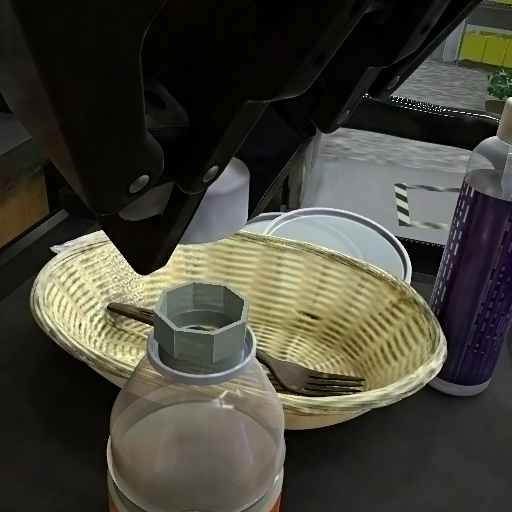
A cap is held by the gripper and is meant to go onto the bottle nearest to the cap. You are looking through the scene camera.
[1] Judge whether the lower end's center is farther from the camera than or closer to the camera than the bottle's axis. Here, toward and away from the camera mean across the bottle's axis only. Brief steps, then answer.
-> Lower end at (185, 214), bottle at (202, 305)
Gap along the axis ≈ 28.4 mm
Pushed straight on, it lands at (185, 299)
Its miss has a component of 5.0 px farther from the camera
Scale that way ≈ 1.94 px/mm
Offset = 5.0 / 1.94 = 2.6 mm
So: farther
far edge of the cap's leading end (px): (186, 189)
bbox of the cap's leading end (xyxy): [121, 189, 247, 245]
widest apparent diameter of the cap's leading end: 126 px
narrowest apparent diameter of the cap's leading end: 56 px
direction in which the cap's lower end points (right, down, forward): [-0.06, 0.86, 0.51]
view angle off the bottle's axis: 55°
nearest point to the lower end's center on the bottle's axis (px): (204, 219)
